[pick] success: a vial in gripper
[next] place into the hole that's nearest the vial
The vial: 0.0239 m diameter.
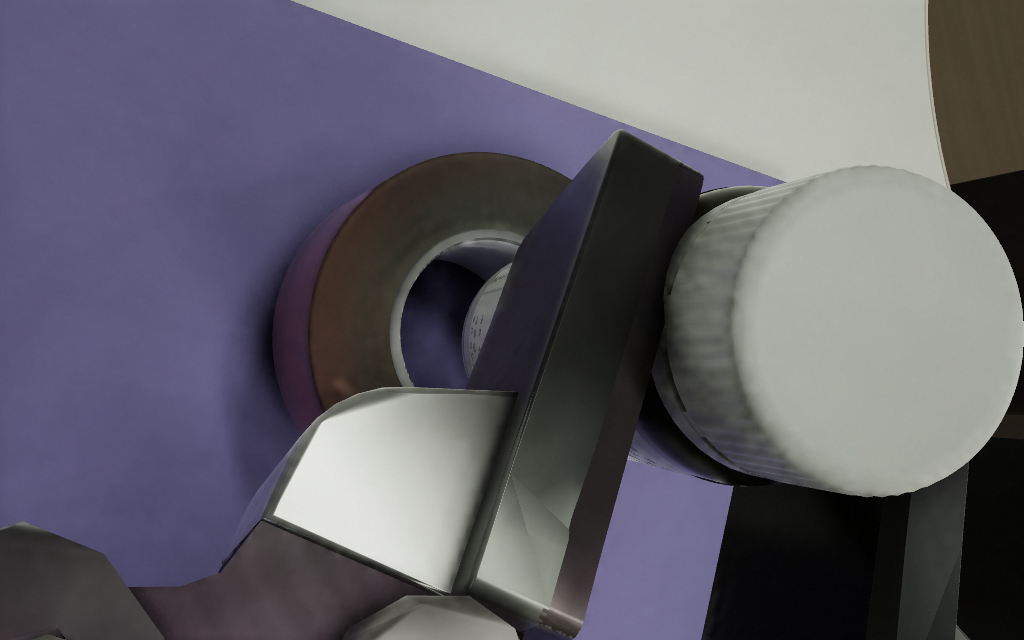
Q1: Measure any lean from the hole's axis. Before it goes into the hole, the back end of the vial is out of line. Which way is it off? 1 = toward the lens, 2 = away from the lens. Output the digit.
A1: 1
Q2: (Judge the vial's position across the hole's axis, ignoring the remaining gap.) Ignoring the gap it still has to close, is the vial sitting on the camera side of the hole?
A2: No
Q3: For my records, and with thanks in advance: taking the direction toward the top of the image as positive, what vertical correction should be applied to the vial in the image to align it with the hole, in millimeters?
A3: +1.8 mm
